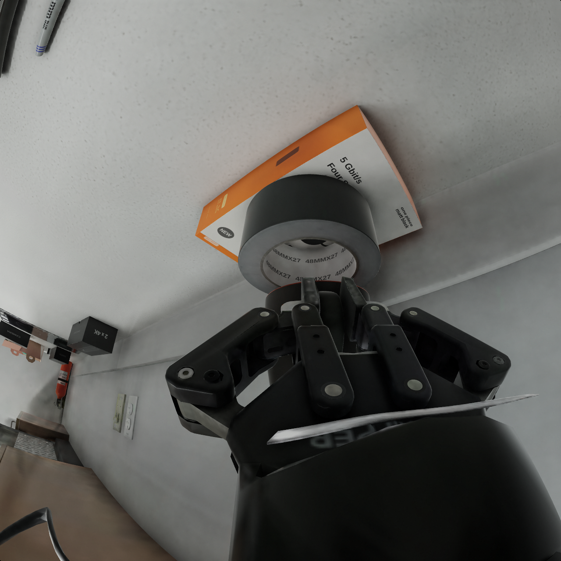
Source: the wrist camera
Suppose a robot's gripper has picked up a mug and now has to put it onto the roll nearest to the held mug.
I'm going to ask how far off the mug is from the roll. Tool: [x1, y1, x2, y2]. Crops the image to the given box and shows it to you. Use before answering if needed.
[210, 160, 450, 400]
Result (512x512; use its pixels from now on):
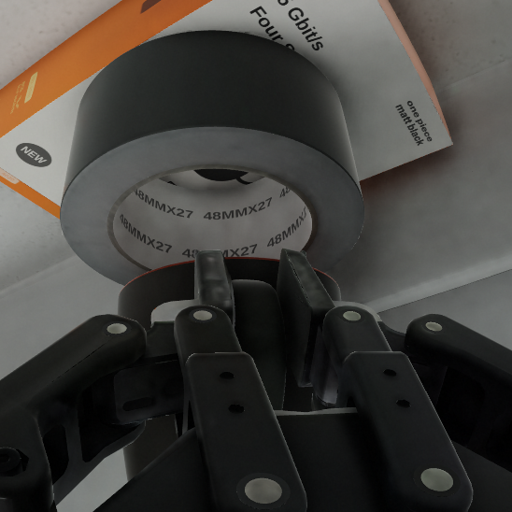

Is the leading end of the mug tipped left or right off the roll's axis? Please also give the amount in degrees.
0°

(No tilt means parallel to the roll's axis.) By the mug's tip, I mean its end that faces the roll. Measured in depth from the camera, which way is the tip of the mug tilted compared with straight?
Toward the camera

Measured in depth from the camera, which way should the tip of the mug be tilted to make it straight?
Away from the camera

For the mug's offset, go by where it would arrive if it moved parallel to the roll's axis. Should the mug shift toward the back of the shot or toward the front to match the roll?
Toward the front
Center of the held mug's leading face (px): [229, 301]
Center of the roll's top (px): [212, 232]
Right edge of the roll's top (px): [362, 229]
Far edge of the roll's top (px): [215, 302]
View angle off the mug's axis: 70°
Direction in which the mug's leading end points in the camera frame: [0.02, -0.91, 0.41]
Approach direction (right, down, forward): [0.05, -0.85, 0.52]
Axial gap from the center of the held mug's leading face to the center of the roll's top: 18.9 mm
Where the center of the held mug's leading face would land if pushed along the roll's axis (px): [228, 260]
